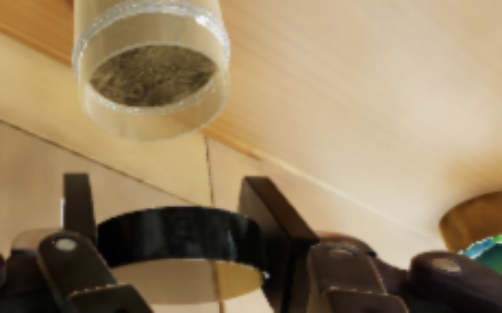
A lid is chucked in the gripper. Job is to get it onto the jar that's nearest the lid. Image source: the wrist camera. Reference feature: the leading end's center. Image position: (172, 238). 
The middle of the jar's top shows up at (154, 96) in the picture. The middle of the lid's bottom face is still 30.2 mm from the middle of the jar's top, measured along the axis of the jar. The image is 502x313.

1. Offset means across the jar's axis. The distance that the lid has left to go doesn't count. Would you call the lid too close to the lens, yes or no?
No
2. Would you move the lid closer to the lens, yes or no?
Yes
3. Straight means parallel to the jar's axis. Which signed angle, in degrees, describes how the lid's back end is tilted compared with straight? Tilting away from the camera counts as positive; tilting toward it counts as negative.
+10°
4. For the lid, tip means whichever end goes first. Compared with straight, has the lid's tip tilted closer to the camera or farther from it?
Closer to the camera.
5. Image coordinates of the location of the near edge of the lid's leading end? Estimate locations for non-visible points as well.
(168, 205)
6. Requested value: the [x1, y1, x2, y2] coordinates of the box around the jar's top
[79, 40, 231, 143]
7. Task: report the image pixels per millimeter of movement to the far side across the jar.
2.5
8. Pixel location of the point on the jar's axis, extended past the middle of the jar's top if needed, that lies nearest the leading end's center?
(164, 191)
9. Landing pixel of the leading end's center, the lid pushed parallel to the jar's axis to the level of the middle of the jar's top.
(162, 147)
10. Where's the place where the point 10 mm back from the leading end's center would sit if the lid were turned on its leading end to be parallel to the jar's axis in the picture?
(176, 273)
